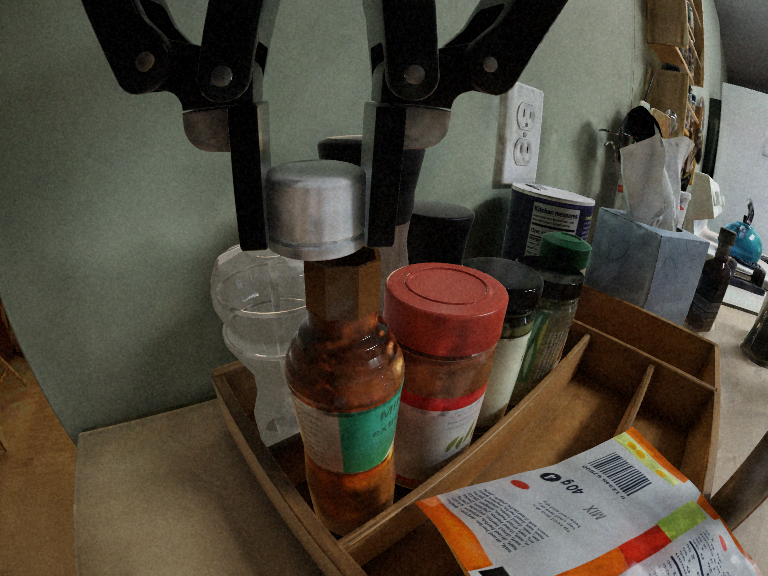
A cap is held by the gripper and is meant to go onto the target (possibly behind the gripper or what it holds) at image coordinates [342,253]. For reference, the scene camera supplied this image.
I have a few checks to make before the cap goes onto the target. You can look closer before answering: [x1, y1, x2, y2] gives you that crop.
[220, 130, 450, 360]
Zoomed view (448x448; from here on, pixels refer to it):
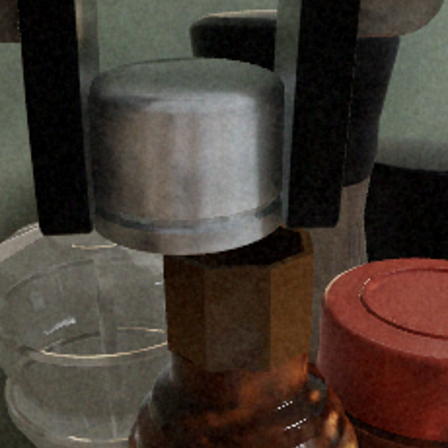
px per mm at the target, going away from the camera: 2.3
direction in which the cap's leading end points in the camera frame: [-0.08, 0.84, 0.54]
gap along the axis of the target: 6.0 mm
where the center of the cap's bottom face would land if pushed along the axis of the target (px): (188, 245)

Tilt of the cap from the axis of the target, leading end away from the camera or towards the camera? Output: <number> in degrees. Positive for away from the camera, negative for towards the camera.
+7
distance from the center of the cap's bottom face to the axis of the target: 7.9 mm
